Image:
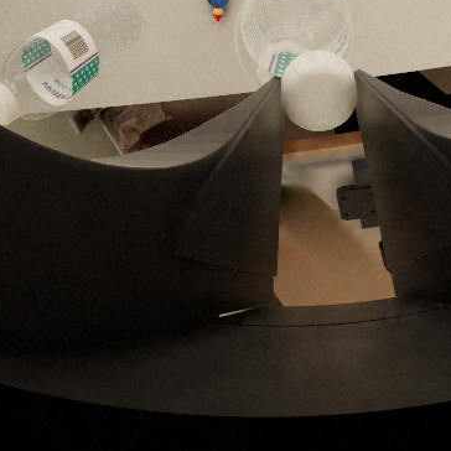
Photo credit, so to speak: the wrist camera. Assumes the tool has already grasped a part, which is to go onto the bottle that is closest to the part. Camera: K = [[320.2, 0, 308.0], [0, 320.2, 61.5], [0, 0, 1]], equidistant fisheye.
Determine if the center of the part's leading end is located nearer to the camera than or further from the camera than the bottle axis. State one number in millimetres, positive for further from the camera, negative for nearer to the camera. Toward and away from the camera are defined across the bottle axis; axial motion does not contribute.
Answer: 0.5

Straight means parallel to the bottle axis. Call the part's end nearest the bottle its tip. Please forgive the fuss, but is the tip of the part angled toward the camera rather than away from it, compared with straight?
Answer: No

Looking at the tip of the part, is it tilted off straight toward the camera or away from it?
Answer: Away

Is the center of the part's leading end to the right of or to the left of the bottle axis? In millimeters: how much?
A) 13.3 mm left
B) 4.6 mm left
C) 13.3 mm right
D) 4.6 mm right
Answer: C
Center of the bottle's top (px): [285, 74]
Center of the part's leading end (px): [318, 85]
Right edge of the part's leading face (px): [354, 88]
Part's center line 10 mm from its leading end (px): [319, 97]
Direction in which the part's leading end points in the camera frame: [-0.01, -0.35, 0.94]
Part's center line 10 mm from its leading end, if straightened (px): [318, 98]
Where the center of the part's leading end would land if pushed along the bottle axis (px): [318, 79]
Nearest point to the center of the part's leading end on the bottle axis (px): [283, 80]
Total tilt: 5°
